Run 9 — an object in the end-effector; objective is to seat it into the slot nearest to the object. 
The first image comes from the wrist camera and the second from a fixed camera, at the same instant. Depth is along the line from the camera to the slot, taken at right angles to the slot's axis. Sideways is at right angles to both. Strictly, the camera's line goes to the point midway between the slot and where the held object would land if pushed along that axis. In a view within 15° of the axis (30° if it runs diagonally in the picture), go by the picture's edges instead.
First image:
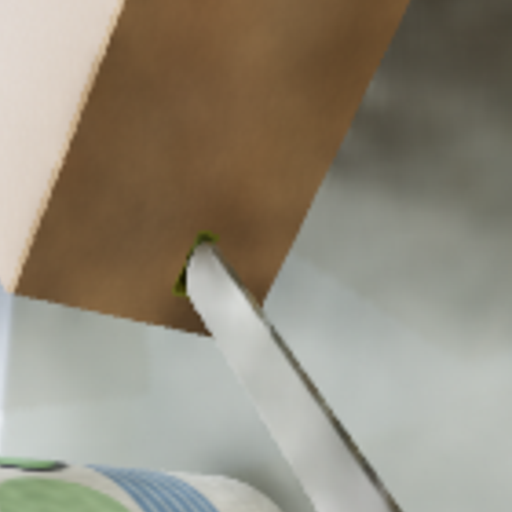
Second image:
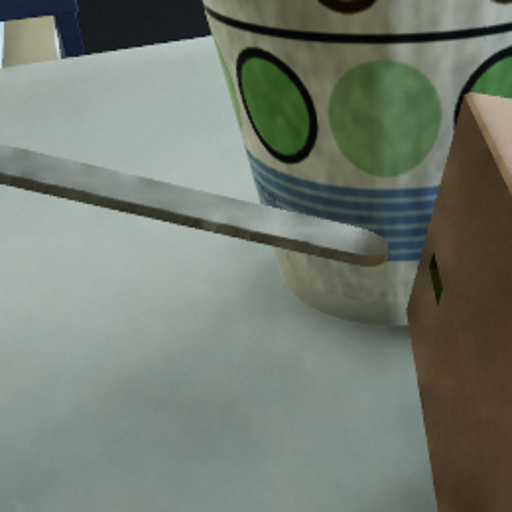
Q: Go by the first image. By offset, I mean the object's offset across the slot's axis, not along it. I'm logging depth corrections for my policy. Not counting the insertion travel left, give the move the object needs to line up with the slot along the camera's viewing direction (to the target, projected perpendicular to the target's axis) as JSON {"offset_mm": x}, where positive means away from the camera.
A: {"offset_mm": 4.9}
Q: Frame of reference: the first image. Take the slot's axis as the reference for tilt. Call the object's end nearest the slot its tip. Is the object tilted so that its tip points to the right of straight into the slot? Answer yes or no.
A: yes
